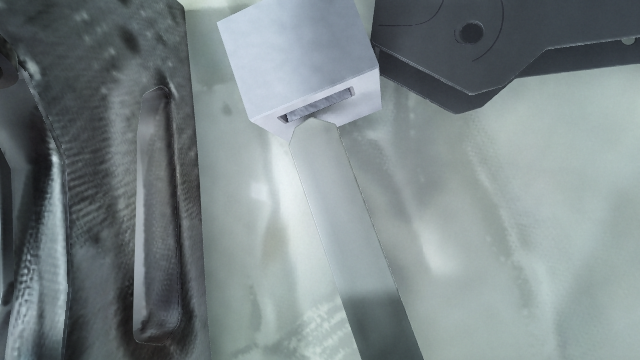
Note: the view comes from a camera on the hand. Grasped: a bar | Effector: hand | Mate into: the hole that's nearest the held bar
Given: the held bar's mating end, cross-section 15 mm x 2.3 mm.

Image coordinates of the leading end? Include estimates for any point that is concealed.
(305, 120)
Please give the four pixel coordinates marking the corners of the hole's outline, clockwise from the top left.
(278, 116), (349, 87), (352, 95), (287, 122)
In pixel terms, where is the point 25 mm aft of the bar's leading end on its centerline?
(334, 202)
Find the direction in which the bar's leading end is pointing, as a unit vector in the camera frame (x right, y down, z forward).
[-0.32, -0.93, 0.15]
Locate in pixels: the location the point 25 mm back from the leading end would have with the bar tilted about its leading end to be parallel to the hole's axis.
(334, 202)
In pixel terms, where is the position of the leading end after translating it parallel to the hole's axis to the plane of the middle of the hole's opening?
(304, 115)
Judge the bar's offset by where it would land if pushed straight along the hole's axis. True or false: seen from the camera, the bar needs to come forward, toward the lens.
True
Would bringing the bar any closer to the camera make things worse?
No
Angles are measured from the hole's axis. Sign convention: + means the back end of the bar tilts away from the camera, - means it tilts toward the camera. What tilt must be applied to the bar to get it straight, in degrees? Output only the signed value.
+1.7
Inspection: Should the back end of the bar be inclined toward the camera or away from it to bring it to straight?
The back end should be inclined 1.7° away from the camera.
